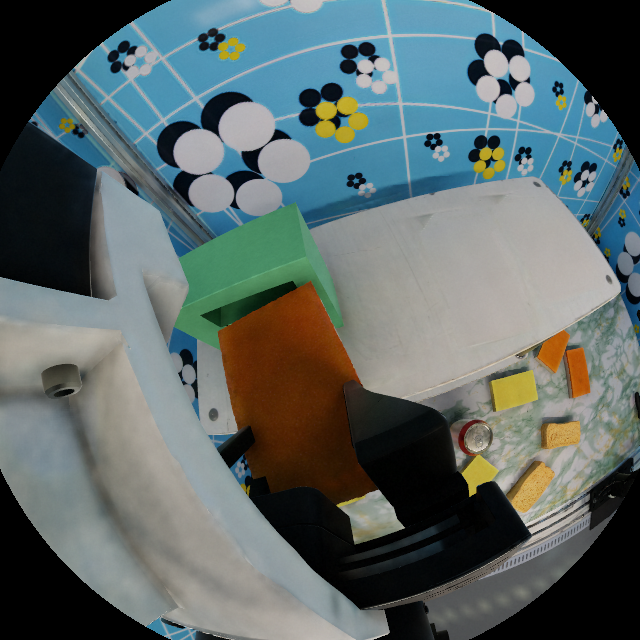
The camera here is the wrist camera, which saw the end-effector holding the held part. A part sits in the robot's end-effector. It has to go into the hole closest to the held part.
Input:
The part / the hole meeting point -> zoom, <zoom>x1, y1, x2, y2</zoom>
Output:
<zoom>110, 190, 440, 520</zoom>
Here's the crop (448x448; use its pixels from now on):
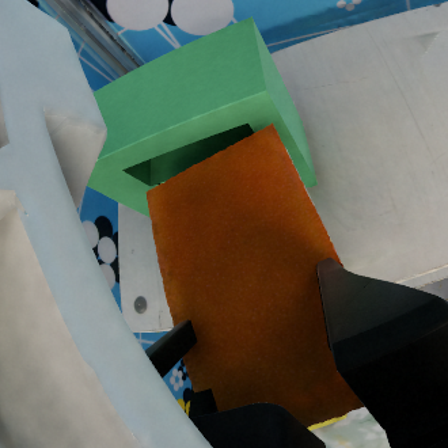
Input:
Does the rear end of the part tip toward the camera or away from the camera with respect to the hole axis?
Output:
Toward
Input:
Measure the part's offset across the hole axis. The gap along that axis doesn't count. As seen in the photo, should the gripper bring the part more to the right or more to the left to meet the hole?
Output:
It should bring it more to the left.
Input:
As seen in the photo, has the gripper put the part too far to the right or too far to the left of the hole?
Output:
It has put it too far to the right.
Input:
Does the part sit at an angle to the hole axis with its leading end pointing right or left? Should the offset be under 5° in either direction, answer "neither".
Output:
Left
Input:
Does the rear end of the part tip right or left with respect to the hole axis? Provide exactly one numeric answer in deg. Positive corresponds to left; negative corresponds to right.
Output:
-9.9
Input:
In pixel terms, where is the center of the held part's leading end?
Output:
(215, 168)
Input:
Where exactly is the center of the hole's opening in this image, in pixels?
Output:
(191, 159)
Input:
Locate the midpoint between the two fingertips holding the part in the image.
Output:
(262, 298)
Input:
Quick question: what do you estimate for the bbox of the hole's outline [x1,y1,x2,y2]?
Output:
[122, 122, 265, 187]
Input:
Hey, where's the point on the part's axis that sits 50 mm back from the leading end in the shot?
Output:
(248, 268)
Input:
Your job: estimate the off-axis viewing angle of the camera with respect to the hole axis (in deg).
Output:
58.4°
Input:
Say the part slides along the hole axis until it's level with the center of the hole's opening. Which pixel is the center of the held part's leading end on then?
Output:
(214, 155)
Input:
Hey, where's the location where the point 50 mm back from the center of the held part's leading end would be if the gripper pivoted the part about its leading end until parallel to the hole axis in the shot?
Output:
(227, 275)
